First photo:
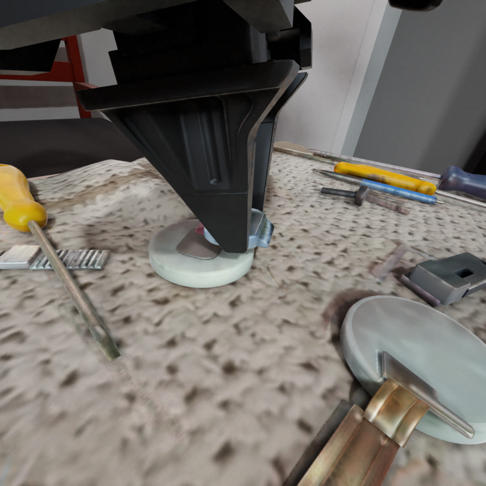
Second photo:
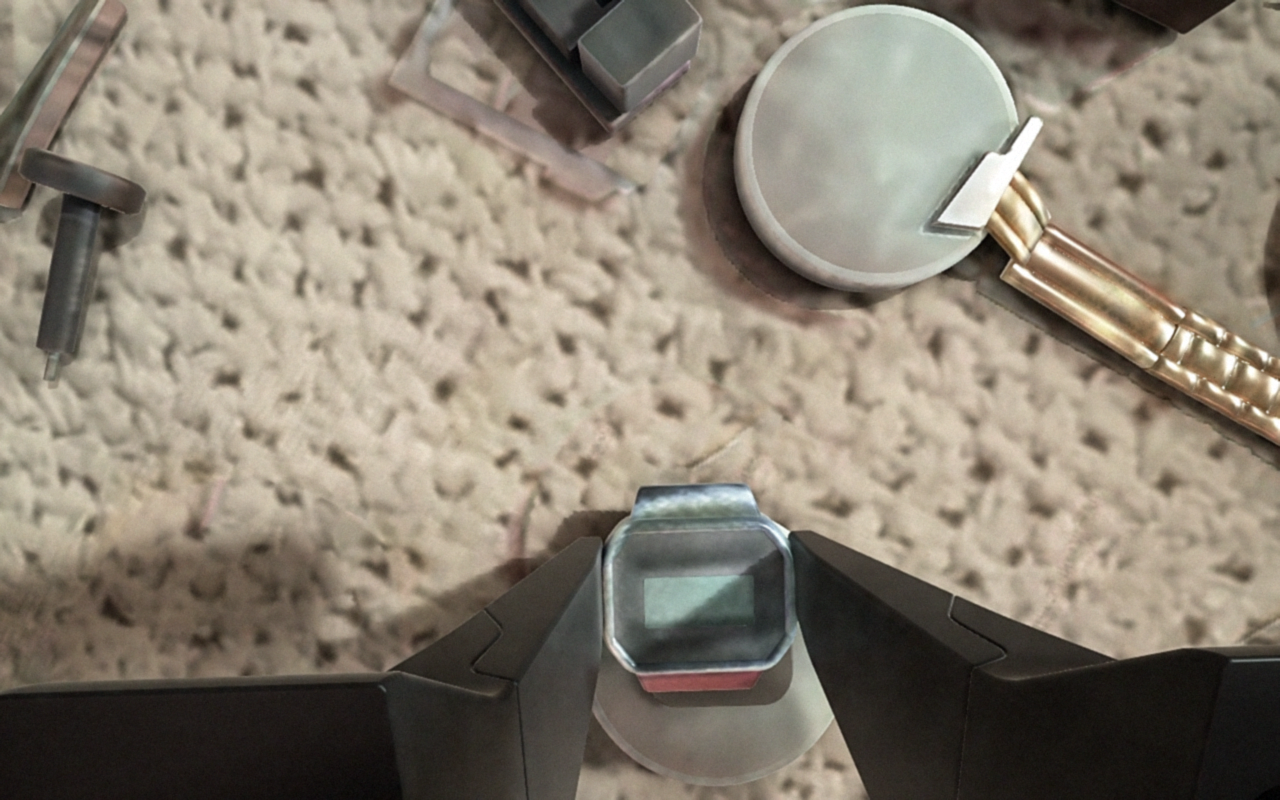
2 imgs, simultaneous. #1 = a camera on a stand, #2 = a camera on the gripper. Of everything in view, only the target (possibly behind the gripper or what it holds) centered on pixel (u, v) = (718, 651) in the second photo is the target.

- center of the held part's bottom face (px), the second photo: (695, 583)
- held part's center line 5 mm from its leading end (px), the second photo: (697, 593)
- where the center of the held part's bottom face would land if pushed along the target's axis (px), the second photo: (692, 572)
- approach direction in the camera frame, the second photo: [0.01, -0.01, 1.00]
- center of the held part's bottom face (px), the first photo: (236, 231)
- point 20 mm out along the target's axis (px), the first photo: (204, 207)
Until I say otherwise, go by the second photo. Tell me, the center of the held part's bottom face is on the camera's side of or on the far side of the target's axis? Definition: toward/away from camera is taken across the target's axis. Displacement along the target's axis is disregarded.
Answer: camera's side
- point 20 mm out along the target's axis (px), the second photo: (734, 705)
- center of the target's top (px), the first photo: (203, 240)
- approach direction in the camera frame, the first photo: [-0.10, 0.84, 0.53]
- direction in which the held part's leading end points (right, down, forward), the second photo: [0.00, -0.02, 1.00]
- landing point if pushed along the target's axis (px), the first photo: (234, 242)
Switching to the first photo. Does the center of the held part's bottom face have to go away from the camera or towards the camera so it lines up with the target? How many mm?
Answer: towards, 0.2 mm
